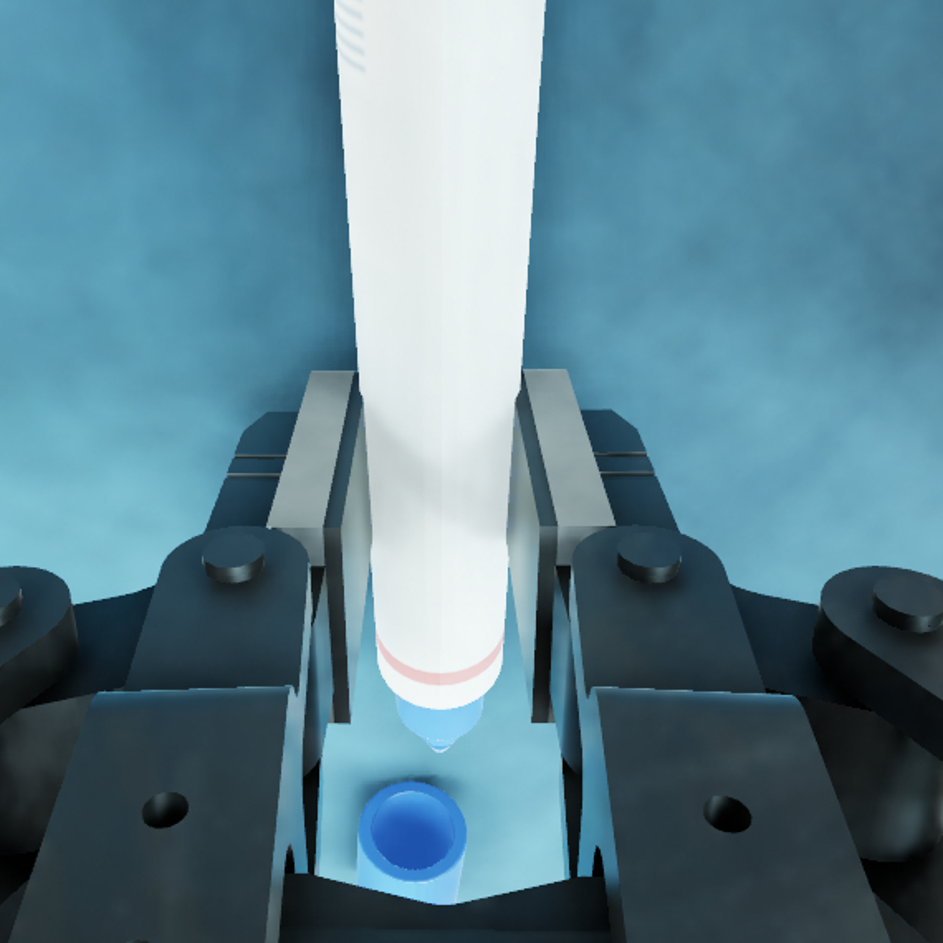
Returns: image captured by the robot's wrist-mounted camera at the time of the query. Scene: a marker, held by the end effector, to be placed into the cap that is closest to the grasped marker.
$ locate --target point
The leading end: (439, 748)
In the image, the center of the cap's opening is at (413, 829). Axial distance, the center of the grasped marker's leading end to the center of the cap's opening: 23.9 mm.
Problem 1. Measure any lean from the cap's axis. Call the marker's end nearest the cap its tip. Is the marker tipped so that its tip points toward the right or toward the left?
Its tip points toward the right.

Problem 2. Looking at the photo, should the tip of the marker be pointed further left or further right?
It should be pointed further left.

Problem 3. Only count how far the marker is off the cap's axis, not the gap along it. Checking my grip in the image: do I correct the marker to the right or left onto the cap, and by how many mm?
Left, 2.9 mm

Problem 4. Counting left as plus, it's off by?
-2.9 mm

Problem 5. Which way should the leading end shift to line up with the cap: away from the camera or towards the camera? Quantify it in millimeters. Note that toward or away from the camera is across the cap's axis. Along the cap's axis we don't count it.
Towards, 0.4 mm

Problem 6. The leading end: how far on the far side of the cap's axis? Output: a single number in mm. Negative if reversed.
0.4

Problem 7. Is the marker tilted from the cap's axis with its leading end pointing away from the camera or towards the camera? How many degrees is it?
Away, 5°

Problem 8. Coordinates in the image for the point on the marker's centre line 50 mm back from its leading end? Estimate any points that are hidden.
(439, 544)

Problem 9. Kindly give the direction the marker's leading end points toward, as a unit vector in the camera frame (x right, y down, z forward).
[0.03, 0.75, 0.66]

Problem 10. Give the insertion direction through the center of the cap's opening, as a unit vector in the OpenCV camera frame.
[-0.05, 0.80, 0.60]

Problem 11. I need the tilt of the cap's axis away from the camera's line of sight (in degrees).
30°

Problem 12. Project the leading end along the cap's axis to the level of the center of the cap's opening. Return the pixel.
(429, 829)

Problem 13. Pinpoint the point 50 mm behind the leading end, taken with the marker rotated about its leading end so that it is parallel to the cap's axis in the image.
(467, 524)
